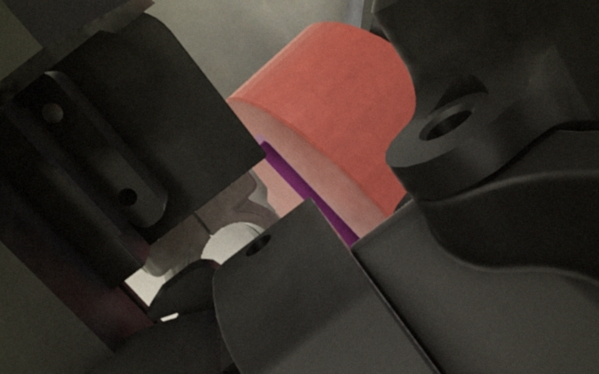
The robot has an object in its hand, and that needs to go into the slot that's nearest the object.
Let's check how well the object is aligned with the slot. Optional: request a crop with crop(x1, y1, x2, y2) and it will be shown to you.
crop(170, 50, 460, 340)
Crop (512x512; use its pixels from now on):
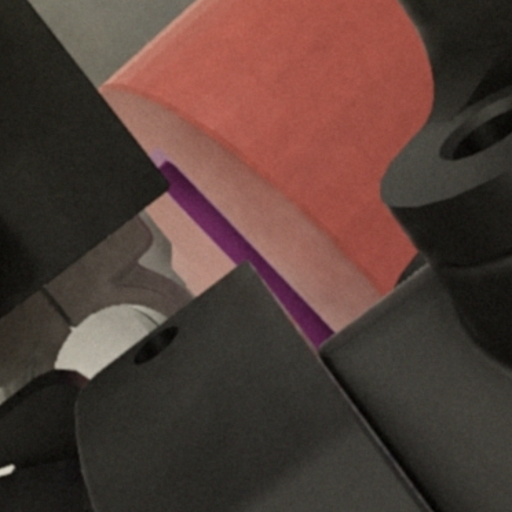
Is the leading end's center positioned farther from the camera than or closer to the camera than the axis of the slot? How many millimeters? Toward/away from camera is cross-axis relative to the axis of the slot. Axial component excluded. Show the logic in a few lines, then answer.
Leading end at (194, 298), slot at (262, 275)
Gap along the axis ≈ 12.2 mm
Pushed straight in, it lands at (243, 248)
Its miss has a component of 6.4 px closer to the camera
Scale that way ≈ 1.36 px/mm
Offset = 6.4 / 1.36 = 4.7 mm
Answer: Closer, 4.7 mm
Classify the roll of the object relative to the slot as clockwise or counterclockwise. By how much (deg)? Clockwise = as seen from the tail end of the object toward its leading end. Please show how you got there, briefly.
Across its leading end, its midline runs from (108, 186) to (272, 399)
Matched to the slot, that would run from (97, 193) to (288, 400)
So it's rolled about 14° clockwise
Answer: Clockwise, 14°
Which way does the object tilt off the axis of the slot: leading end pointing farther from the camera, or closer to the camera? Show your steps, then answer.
Leading end at (194, 298)
10 mm back along its center line: (153, 338)
If it were straight, that would be at (152, 340)
The difference has a component of 1.1 px closer to the camera
At about 0.65 px/mm, that's 1.1 / 0.65 = 1.7 mm
Its tail end leans asin(1.7 / 10) = 10° that way, so its leading end points farther from the camera
Answer: Farther
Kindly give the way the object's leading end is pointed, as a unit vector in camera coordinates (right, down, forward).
[0.66, -0.64, 0.39]
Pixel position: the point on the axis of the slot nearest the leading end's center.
(214, 324)
